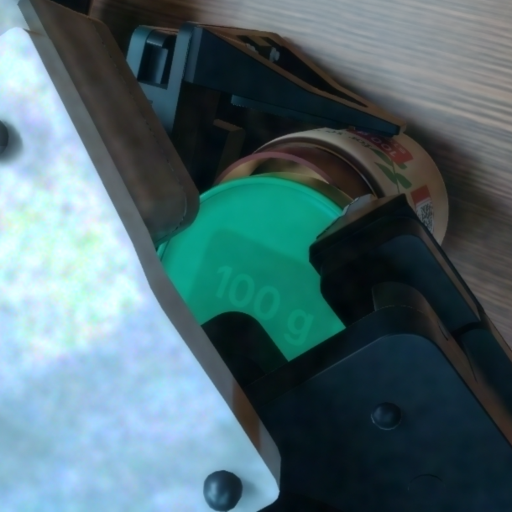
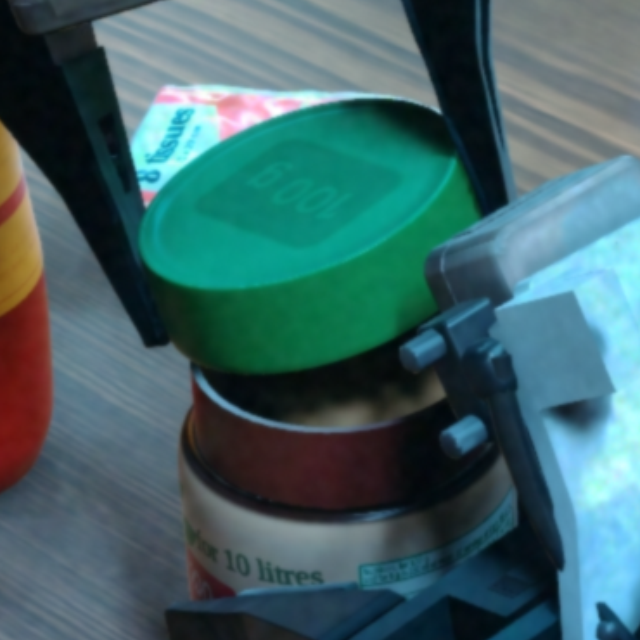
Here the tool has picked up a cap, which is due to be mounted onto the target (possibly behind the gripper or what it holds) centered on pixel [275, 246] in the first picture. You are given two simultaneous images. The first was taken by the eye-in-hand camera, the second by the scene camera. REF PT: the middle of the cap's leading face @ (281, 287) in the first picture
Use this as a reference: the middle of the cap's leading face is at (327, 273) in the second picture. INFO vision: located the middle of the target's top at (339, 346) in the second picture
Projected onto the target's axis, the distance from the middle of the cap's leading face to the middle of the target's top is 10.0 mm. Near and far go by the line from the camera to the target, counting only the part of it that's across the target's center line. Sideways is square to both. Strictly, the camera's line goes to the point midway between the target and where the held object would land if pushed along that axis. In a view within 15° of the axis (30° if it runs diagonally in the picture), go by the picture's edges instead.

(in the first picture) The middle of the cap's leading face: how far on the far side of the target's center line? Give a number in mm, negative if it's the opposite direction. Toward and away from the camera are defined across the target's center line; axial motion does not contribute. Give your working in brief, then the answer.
The first picture: leading end at (281, 287), target at (275, 246)
The second picture: leading end at (327, 273), target at (339, 346)
Let g be the gap along the axis, d the offset away from the first picture's camera, and s the offset downward in the first picture
s ≈ 11.5 mm
In the first picture it looks 3.5 mm out along the axis: 0.54 g + 0.84 d - 0.04 s = 3.5
In the second picture it looks 14.6 mm out along the axis: 0.84 g - 0.01 d + 0.54 s = 14.6
Solving: g = 10.0 mm, d = -1.7 mm
Answer: -1.7
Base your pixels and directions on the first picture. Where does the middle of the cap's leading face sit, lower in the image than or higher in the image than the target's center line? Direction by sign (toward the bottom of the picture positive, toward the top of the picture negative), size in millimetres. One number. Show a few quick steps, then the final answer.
Leading end at (281, 287), target at (275, 246)
Gap along the axis ≈ 10.0 mm
Pushed straight on, it lands at (297, 278)
Its miss has a component of 38.3 px toward the bottom of the picture
Scale that way ≈ 3.33 px/mm
Offset = 38.3 / 3.33 = 11.5 mm
Answer: 11.5
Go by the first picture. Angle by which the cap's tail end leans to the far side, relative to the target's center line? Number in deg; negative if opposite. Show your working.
If it were straight, the cap would be seen about 34° from end-on
It's seen about 19° from end-on
Its tail end leans 34 - 19 = 15° to the near side, so its leading end points to the far side
Answer: -15
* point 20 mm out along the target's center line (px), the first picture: (241, 263)
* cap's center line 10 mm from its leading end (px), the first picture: (271, 294)
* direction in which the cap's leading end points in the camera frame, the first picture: [0.27, 0.10, 0.96]
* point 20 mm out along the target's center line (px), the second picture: (334, 259)
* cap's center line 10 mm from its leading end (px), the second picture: (312, 231)
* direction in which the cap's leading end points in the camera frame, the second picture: [0.31, 0.81, 0.50]
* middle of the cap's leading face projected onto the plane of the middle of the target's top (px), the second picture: (330, 315)
